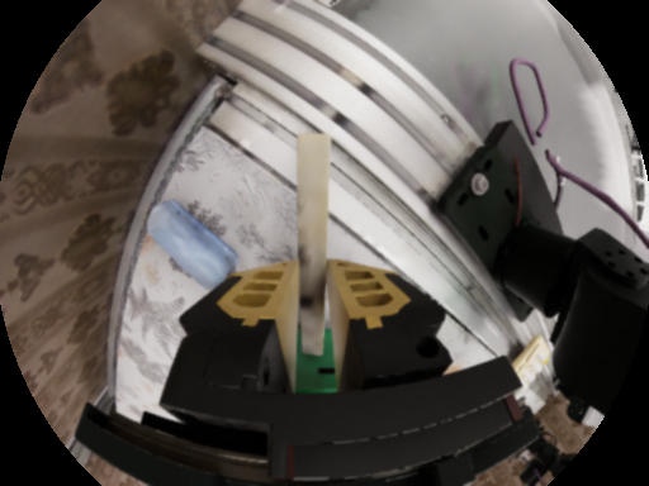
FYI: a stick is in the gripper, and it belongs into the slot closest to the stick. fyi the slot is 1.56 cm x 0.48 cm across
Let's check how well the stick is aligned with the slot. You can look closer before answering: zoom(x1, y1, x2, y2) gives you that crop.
zoom(270, 280, 400, 410)
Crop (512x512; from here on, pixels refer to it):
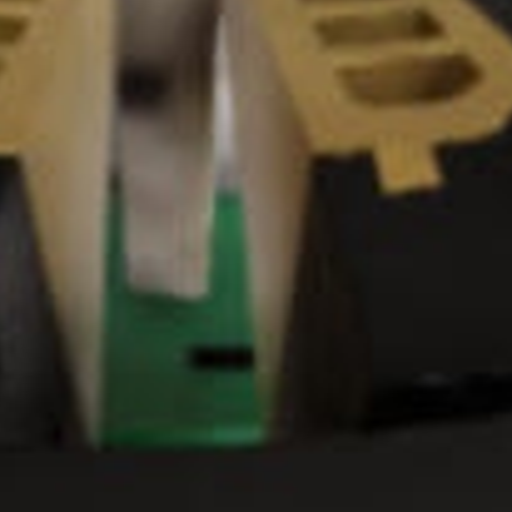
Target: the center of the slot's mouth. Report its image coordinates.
(241, 358)
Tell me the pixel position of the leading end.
(167, 288)
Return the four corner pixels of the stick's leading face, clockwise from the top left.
(129, 277), (208, 286), (206, 299), (126, 290)
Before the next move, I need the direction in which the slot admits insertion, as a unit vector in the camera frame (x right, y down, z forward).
[-0.04, 0.96, 0.28]
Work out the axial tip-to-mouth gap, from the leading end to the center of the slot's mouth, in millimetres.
7.4
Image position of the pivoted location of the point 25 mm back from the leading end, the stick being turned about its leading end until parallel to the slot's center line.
(169, 176)
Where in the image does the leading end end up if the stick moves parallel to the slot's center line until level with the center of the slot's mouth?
(167, 317)
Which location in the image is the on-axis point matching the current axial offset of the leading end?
(244, 330)
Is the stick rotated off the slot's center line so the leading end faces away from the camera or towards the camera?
Away
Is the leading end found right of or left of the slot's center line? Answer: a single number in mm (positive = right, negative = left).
-13.2
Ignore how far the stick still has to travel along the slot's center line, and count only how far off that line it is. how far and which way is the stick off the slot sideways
13.2 mm left
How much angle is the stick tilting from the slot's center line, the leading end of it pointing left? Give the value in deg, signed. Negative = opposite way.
0
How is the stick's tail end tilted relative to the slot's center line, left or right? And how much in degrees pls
0°
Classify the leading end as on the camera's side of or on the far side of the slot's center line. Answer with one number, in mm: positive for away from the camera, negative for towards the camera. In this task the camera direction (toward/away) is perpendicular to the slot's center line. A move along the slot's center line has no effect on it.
9.1
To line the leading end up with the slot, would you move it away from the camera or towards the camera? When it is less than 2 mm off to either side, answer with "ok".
Towards
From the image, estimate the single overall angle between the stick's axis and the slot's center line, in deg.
8
